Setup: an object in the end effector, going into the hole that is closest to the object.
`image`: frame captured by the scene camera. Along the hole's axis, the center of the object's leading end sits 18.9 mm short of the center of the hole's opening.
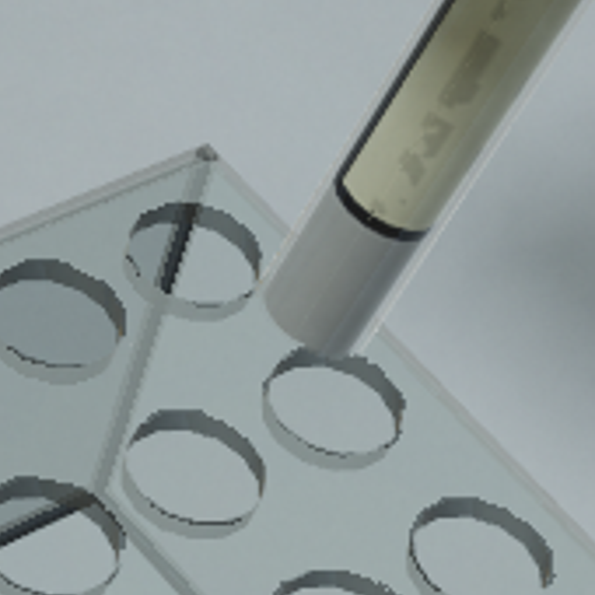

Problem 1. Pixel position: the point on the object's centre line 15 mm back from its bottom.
[403, 171]

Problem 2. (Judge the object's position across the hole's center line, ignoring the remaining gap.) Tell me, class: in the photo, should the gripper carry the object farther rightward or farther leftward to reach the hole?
It should carry it farther leftward.

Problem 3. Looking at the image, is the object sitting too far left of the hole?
No

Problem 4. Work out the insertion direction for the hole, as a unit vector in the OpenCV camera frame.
[-0.23, 0.58, 0.78]

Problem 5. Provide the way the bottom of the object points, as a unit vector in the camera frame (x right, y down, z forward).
[-0.43, 0.60, 0.67]

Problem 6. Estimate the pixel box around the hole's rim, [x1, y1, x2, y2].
[126, 414, 265, 521]

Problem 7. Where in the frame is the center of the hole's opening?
[195, 467]

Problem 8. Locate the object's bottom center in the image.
[312, 314]

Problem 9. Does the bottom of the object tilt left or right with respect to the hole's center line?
Left

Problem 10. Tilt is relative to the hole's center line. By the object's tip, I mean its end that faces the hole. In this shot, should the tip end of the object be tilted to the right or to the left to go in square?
It should be tilted to the right.

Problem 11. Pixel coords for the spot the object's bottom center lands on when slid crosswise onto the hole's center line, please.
[250, 302]

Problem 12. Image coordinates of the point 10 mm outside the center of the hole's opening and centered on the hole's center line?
[224, 382]

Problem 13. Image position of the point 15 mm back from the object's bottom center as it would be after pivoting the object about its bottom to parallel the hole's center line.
[363, 170]

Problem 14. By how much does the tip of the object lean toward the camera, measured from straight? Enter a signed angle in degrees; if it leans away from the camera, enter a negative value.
7°

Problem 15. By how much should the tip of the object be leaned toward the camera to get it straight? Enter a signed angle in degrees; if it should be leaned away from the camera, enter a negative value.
-7°

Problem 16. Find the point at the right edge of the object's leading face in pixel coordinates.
[366, 344]

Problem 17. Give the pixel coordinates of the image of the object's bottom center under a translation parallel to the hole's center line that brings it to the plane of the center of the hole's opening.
[253, 478]
